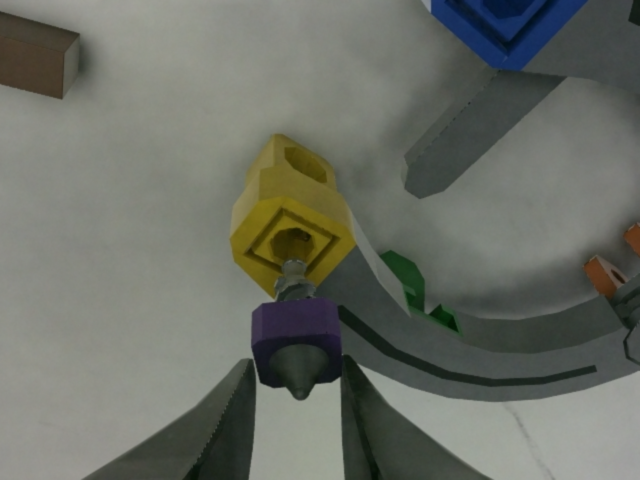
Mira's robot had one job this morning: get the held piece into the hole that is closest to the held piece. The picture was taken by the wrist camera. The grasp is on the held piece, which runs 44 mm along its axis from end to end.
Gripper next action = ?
Swing the held piece's rear end 4.4 deg towards the camera, pivoting on its leading end. Shift the held piece 4.4 mm towards the camera. Then slide it straight in.
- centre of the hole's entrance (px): (292, 246)
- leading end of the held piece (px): (293, 261)
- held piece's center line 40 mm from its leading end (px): (300, 383)
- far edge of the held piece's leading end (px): (293, 269)
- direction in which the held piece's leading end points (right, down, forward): [-0.07, -0.68, 0.73]
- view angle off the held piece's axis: 45.2 deg
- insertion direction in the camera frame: [-0.06, -0.62, 0.78]
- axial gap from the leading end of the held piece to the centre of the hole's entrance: 1.2 mm
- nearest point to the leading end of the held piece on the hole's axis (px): (292, 249)
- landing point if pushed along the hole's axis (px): (293, 258)
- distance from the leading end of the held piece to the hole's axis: 4.4 mm
